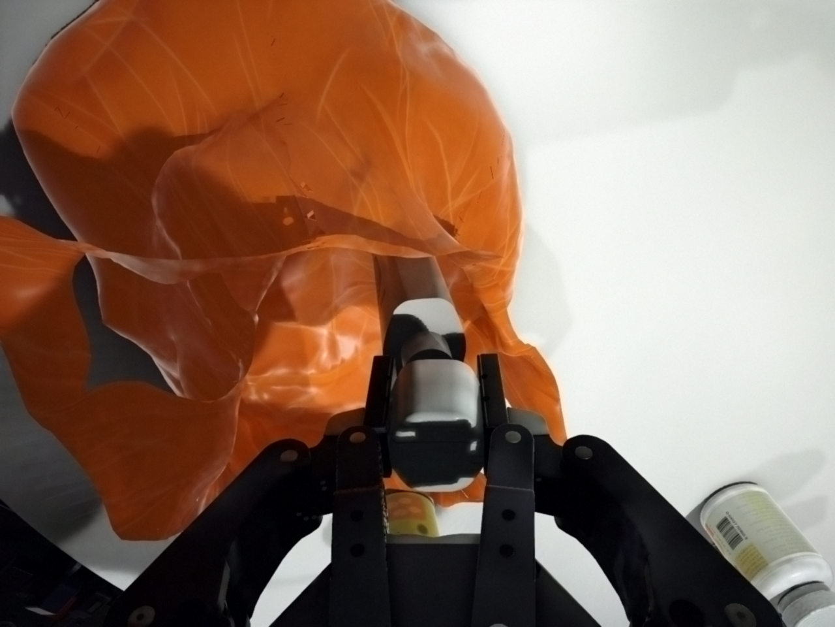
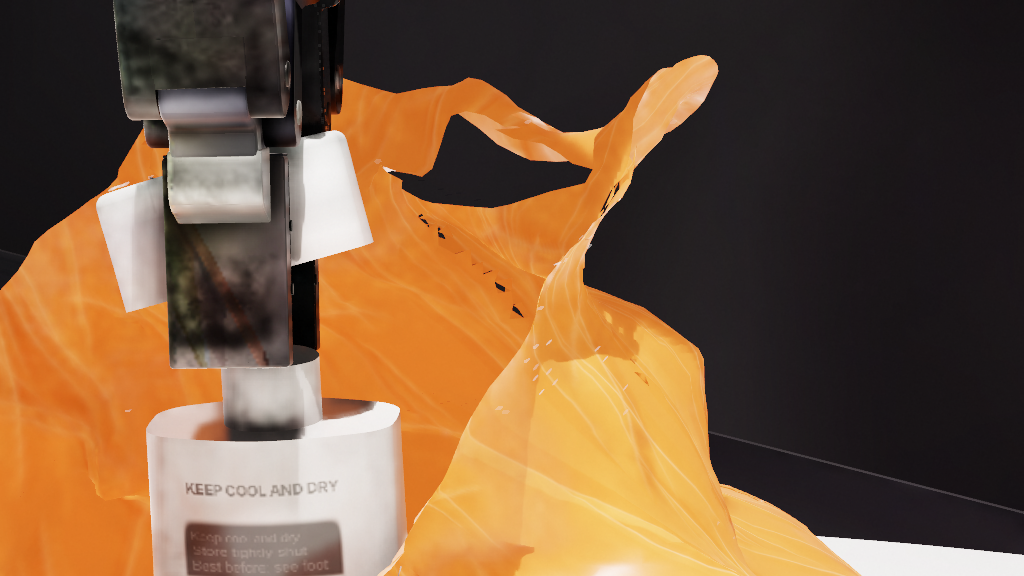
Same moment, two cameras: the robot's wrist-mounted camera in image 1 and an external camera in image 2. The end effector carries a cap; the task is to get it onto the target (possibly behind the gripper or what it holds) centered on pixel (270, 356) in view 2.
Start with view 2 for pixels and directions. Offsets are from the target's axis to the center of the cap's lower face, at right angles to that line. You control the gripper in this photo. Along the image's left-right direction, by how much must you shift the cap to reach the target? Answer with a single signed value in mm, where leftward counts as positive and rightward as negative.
-3 mm
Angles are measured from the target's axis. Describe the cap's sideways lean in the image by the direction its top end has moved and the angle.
Left, 12°
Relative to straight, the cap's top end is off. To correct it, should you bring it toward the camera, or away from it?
toward
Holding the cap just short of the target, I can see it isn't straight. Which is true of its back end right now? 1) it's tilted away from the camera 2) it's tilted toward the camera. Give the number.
1
